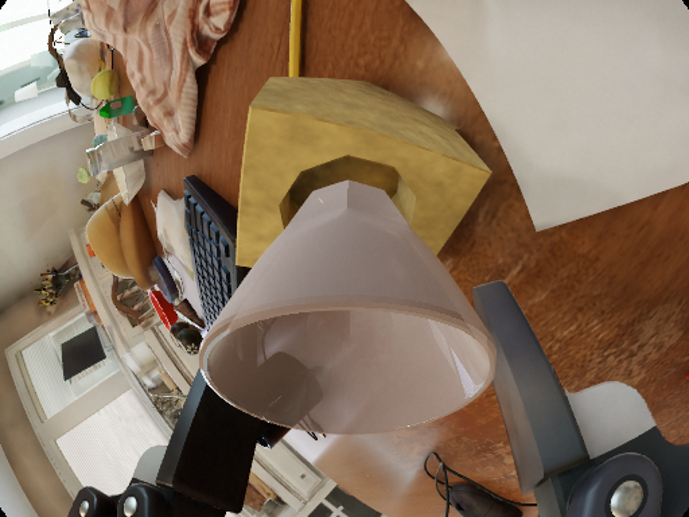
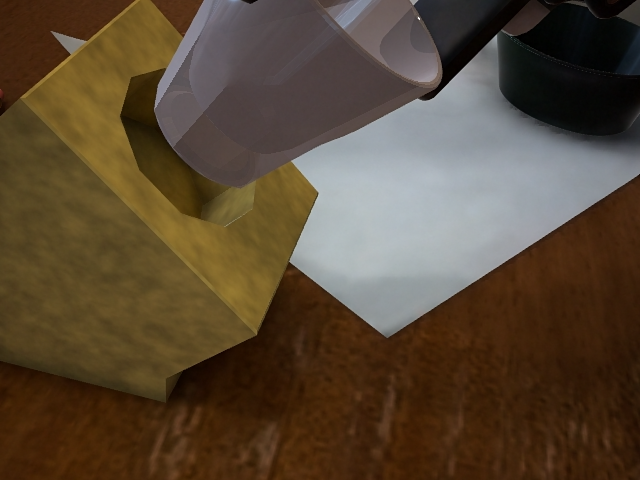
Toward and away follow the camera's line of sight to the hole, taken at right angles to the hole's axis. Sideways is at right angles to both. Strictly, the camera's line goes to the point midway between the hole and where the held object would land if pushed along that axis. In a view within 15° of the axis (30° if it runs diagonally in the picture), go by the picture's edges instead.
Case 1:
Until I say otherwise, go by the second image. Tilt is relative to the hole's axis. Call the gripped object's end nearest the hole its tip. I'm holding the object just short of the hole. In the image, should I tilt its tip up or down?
Up

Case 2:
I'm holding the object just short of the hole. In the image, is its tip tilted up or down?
Down

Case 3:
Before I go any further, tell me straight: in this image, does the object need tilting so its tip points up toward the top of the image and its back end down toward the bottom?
Yes
